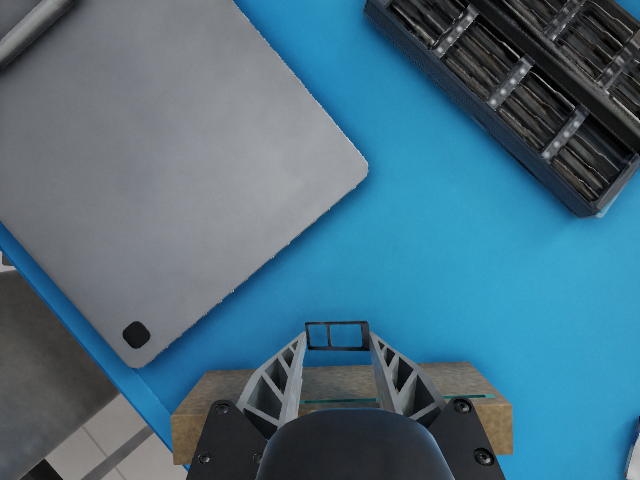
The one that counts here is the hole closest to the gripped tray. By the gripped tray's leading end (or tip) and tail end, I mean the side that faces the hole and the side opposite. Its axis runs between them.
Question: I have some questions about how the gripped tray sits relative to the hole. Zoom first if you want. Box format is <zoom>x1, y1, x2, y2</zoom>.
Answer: <zoom>280, 300, 410, 430</zoom>
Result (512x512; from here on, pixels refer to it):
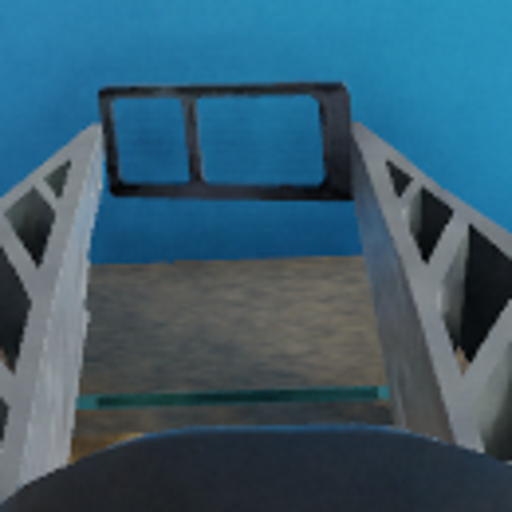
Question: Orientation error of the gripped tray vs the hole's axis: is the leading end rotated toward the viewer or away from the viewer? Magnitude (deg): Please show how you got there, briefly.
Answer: If it were straight, the gripped tray would be seen about 71° from end-on
It's seen about 70° from end-on
Its tail end leans 71 - 70 = 1° toward the viewer, so its leading end points away from the viewer
Final answer: 1° away
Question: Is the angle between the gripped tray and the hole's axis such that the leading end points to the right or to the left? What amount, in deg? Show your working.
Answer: Leading end at (231, 198)
10 mm back along its center line: (227, 117)
If it were straight, that would be at (228, 117)
The difference has a component of 0.6 px to the left
At about 8.23 px/mm, that's 0.6 / 8.23 = 0.1 mm
Its tail end leans asin(0.1 / 10) = 1° that way, so its leading end points to the right
Final answer: 1° right
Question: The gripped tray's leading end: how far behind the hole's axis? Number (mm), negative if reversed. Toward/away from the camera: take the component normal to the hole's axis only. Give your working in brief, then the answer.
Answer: Leading end at (231, 198), hole at (237, 397)
Gap along the axis ≈ 18.6 mm
Pushed straight in, it lands at (238, 347)
Its miss has a component of 50.1 px away from the viewer
Scale that way ≈ 3.82 px/mm
Offset = 50.1 / 3.82 = 13.1 mm
Final answer: +13.1
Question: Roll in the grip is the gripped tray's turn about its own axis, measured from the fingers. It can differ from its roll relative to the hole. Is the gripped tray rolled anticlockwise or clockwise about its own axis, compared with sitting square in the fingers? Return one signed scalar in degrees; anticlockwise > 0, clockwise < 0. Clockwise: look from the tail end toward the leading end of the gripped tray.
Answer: -9
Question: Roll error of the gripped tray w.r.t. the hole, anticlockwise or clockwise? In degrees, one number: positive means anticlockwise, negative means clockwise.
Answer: -10
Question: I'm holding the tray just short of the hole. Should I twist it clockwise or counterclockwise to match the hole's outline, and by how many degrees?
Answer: Counterclockwise, 10 degrees.
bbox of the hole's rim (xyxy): [95, 387, 380, 407]
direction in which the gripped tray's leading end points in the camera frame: [0.05, 1.00, 0.06]
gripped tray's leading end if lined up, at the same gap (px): (230, 237)
